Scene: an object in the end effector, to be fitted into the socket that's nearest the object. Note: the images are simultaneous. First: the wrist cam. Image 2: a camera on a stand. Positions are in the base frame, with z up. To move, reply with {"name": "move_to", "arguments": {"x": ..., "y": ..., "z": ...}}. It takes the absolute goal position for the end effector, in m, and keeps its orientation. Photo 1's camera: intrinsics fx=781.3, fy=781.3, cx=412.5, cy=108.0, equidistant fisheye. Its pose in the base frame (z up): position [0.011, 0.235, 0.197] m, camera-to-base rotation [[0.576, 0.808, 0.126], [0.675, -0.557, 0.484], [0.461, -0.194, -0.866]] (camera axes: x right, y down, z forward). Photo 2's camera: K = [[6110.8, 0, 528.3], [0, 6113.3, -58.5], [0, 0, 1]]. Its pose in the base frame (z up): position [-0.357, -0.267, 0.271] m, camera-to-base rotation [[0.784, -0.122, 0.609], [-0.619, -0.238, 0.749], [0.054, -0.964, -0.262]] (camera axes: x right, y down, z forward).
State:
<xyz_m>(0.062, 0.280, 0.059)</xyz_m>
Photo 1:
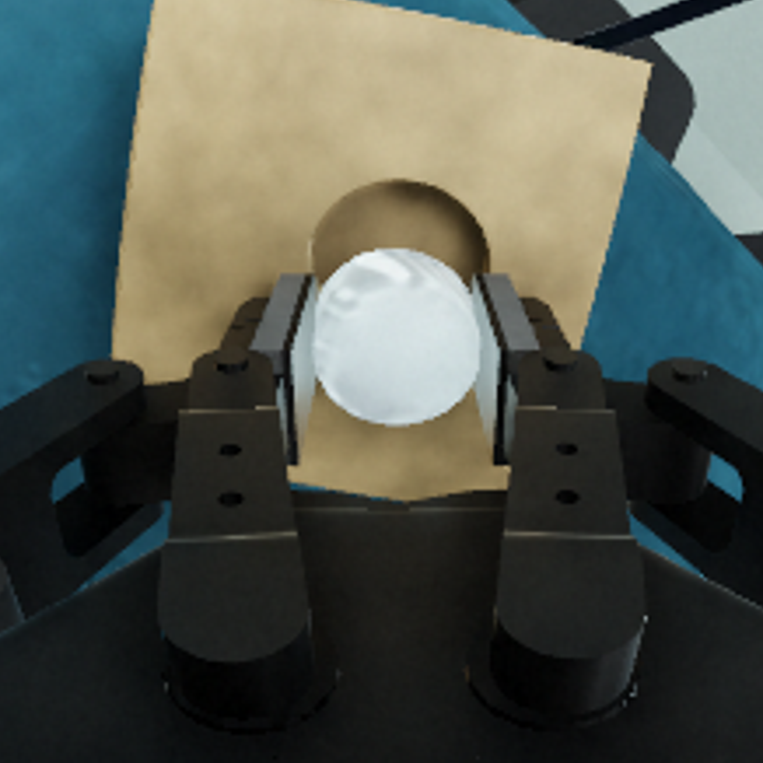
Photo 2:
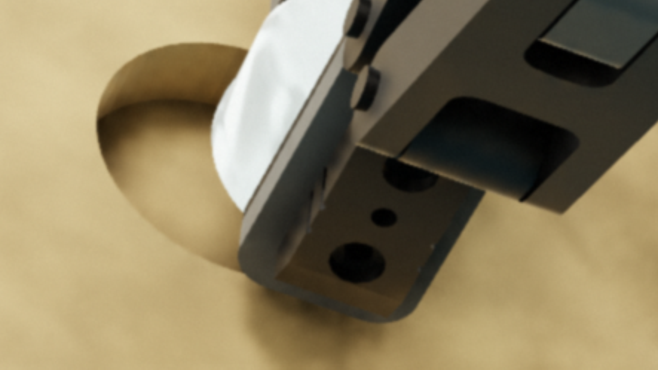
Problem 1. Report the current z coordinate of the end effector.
0.059 m
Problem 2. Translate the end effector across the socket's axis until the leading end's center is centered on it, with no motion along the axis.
{"name": "move_to", "arguments": {"x": 0.054, "y": 0.286, "z": 0.063}}
